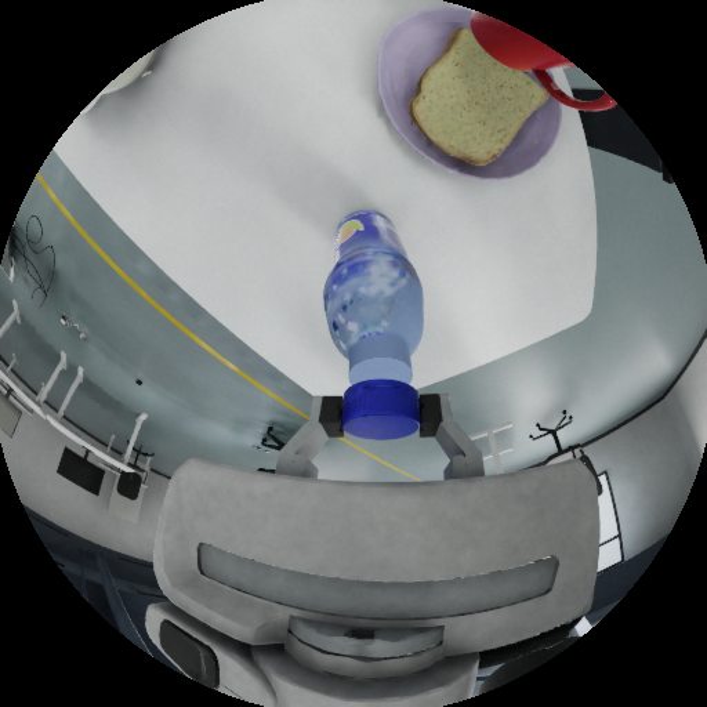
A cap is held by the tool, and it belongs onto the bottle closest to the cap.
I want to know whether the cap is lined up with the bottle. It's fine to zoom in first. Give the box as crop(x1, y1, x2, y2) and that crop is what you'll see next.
crop(320, 300, 460, 440)
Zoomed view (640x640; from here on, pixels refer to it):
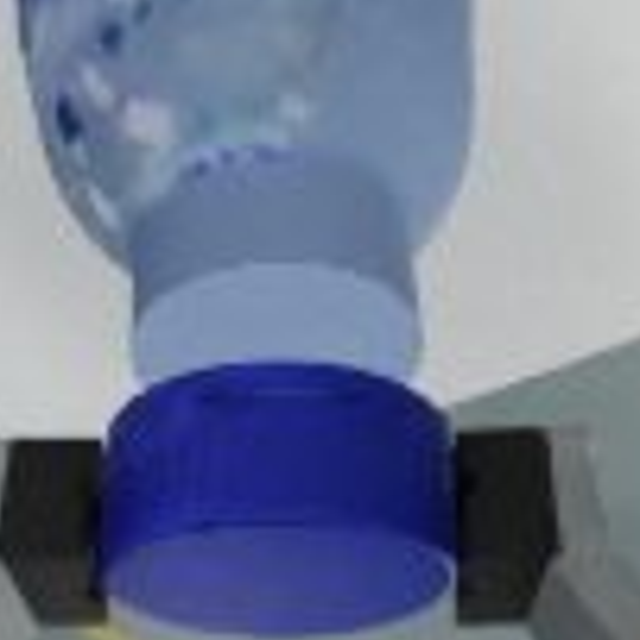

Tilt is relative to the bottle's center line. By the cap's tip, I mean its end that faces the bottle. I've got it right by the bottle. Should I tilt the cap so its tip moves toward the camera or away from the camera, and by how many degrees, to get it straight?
Tip away from the camera, 4.9°

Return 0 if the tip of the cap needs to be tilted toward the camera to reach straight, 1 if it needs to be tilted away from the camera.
1

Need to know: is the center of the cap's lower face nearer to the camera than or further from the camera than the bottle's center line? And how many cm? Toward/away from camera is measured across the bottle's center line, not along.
0.7 cm further

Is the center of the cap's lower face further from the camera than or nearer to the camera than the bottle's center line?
Further
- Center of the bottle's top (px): [277, 358]
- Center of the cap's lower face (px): [279, 447]
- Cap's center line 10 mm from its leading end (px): [279, 525]
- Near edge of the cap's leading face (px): [271, 358]
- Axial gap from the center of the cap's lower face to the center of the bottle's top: 0.8 cm
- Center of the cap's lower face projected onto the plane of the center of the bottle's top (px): [275, 391]
